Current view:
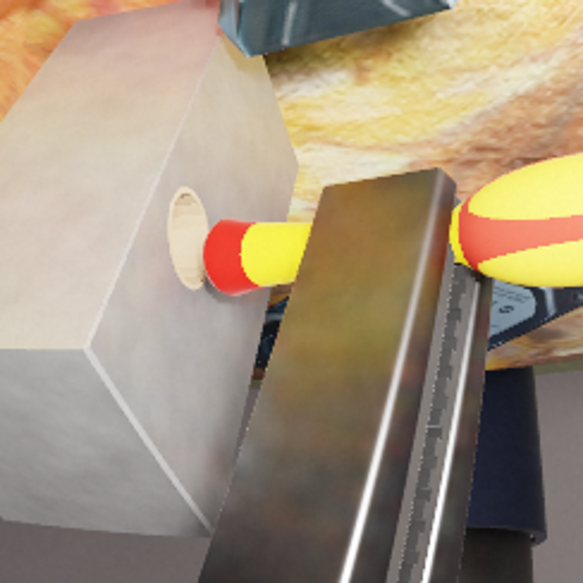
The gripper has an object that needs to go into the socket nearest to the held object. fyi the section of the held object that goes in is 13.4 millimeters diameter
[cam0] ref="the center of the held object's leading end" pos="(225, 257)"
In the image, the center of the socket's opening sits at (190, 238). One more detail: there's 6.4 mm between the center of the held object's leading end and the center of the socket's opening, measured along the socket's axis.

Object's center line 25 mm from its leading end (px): (339, 248)
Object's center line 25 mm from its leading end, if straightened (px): (366, 243)
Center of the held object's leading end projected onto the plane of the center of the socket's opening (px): (191, 259)
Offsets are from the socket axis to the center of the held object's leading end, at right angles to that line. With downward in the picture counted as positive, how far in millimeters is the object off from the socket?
+3.9 mm
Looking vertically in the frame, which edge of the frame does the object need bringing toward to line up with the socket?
The top edge
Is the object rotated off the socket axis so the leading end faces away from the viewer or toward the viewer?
Away
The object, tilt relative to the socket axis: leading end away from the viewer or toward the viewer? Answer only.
Away
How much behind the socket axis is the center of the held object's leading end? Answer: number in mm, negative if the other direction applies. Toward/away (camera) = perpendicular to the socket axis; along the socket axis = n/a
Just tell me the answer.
-0.3
